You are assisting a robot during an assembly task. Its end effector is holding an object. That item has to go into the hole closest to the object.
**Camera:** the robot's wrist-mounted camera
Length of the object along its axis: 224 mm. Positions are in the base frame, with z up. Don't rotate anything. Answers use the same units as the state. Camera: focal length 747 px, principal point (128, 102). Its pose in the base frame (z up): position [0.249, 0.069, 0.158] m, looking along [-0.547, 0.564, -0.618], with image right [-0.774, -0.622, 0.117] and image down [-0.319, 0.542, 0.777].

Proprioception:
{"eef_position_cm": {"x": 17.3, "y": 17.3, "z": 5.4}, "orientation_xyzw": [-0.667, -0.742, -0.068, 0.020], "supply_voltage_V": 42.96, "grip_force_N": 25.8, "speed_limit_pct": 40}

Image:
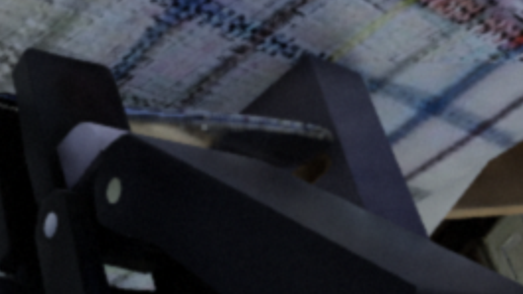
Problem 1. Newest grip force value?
25.8 N
